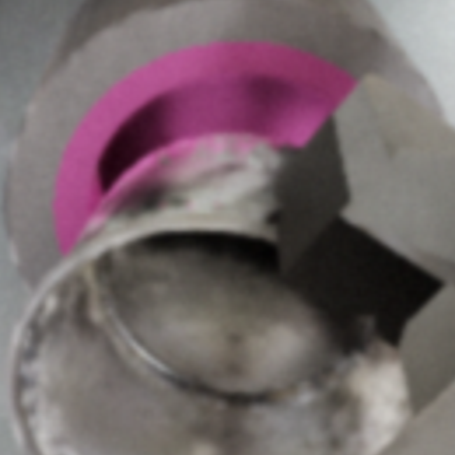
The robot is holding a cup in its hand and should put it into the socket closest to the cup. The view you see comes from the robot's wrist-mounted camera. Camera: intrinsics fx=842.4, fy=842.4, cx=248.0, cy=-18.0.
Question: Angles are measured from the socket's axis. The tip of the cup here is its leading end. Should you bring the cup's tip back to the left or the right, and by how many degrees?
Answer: The left, 10°
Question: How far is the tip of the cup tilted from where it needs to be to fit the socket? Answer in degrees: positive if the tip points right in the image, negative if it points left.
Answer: +10°
